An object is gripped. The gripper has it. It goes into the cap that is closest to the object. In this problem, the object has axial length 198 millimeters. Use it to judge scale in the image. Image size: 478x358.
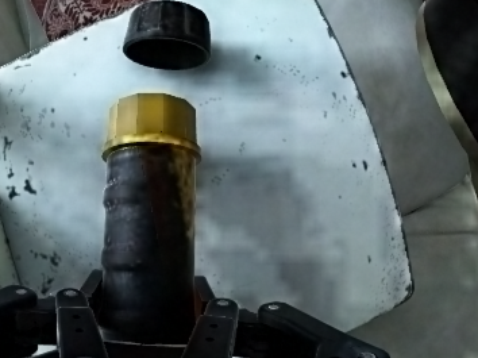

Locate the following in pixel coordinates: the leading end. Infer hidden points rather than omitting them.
(152, 113)
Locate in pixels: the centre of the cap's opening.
(166, 55)
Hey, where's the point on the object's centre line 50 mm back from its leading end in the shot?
(150, 207)
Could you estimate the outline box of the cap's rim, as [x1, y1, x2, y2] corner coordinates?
[127, 38, 206, 69]
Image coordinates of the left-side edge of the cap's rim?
(126, 52)
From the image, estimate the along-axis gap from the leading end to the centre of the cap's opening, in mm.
37.2 mm
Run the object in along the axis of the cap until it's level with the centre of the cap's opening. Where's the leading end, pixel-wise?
(158, 49)
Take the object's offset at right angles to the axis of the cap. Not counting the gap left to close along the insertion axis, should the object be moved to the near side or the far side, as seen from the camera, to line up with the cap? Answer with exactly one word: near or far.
far
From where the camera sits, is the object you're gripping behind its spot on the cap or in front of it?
In front
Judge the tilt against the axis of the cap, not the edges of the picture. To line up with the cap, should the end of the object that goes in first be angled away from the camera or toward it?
toward
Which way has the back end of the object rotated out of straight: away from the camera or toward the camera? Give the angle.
Toward the camera, 14°
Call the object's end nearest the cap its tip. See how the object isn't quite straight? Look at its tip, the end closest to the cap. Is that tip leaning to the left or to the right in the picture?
Left
